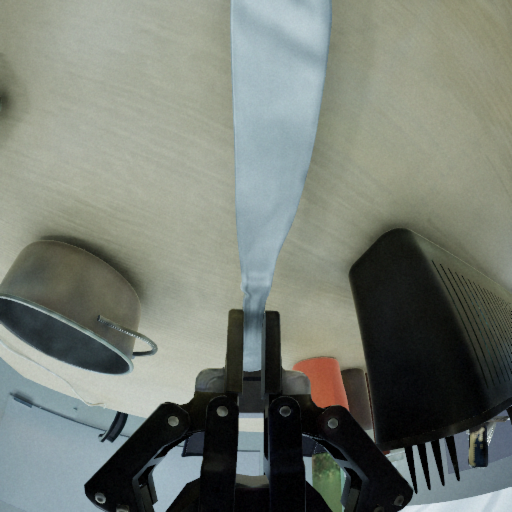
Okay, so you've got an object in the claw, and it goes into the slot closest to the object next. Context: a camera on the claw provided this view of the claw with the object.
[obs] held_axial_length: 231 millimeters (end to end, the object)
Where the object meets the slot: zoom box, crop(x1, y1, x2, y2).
crop(210, 320, 310, 420)
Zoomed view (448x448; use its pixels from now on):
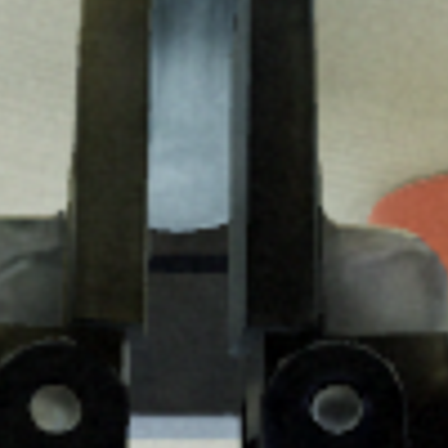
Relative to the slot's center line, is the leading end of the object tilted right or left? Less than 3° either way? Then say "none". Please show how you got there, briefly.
Leading end at (176, 224)
50 mm back along its center line: (186, 109)
If it were straight, that would be at (199, 110)
The difference has a component of 12.4 px left
At about 7.87 px/mm, that's 12.4 / 7.87 = 1.6 mm
Its rear end leans asin(1.6 / 50) = 2° that way, so its leading end points right
=> none
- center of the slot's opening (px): (198, 263)
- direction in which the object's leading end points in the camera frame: [-0.05, 0.67, 0.74]
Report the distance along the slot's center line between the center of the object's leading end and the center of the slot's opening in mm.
Can't tell exactly from this far: roughly 17 to 40 mm. A closer look would settle it.
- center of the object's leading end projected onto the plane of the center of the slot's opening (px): (169, 259)
